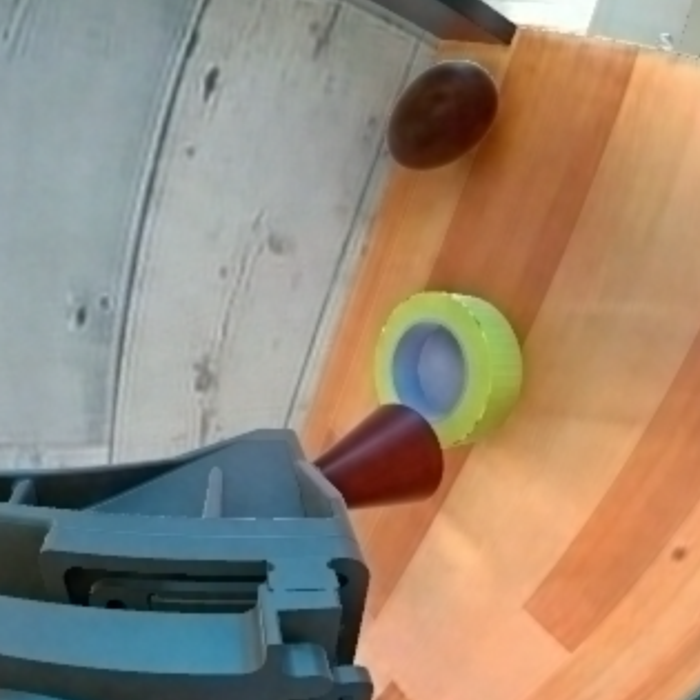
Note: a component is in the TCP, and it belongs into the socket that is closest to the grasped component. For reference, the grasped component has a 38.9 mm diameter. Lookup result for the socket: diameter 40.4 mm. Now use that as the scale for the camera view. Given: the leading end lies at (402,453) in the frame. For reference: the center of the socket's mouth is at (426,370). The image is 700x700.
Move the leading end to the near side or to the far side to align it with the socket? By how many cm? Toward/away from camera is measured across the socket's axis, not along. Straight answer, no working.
0.39 cm to the far side
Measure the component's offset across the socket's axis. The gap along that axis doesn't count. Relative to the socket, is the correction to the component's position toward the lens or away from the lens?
Away from the lens
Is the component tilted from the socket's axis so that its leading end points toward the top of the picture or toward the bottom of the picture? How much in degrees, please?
8.5° up
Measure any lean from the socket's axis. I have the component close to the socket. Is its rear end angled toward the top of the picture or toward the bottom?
Bottom
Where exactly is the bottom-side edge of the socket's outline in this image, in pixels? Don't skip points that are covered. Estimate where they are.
(432,420)
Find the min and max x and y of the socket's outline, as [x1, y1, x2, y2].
[392, 321, 465, 420]
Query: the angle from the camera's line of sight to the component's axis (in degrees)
44.4
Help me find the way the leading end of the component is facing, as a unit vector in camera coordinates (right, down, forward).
[0.69, -0.12, 0.71]
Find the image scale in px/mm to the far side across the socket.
1.8
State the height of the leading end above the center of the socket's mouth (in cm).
2.24
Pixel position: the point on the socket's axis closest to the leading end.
(386,372)
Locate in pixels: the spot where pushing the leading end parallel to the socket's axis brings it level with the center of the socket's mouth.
(442,445)
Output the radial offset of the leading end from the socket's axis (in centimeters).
3.11
